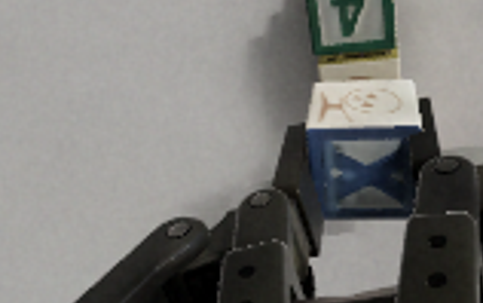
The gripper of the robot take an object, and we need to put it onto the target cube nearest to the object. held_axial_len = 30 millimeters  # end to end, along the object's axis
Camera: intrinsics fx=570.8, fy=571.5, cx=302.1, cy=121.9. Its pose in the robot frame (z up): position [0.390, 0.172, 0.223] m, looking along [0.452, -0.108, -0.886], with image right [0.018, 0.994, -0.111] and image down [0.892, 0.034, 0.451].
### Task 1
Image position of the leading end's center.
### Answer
(364, 123)
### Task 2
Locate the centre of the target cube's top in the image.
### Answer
(359, 81)
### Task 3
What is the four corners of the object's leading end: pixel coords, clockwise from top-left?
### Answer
(313, 81), (413, 77), (413, 162), (320, 164)
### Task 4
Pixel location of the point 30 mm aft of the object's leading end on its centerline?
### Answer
(364, 175)
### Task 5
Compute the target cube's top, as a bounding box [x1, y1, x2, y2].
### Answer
[315, 56, 402, 104]
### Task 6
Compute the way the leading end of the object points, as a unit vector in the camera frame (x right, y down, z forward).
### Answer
[0.10, -0.46, 0.88]
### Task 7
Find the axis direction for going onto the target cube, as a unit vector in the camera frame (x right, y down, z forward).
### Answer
[0.11, -0.45, 0.89]
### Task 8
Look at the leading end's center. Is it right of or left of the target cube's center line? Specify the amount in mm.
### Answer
Right, 2.4 mm
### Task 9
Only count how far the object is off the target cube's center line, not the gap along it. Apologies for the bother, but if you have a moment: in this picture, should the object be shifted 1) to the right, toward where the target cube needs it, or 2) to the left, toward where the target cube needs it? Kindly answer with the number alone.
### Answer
2
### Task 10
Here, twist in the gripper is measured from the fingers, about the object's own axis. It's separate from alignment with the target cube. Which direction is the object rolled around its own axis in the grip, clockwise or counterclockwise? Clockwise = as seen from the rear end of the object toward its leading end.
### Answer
Clockwise
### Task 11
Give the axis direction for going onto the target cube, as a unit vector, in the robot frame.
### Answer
[0.00, 0.00, -1.00]
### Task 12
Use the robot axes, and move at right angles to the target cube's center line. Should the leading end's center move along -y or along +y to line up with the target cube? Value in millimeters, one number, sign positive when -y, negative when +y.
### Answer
2.4
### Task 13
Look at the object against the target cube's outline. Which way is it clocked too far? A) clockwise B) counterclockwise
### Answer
A
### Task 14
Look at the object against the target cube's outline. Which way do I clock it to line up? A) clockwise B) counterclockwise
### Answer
B
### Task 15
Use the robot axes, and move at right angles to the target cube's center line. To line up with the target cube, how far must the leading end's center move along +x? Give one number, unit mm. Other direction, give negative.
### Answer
-0.1
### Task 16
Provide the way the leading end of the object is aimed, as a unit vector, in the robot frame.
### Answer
[-0.01, -0.01, -1.00]
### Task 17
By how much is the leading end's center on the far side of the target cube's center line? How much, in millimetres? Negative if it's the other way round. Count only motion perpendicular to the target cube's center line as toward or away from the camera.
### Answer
0.1
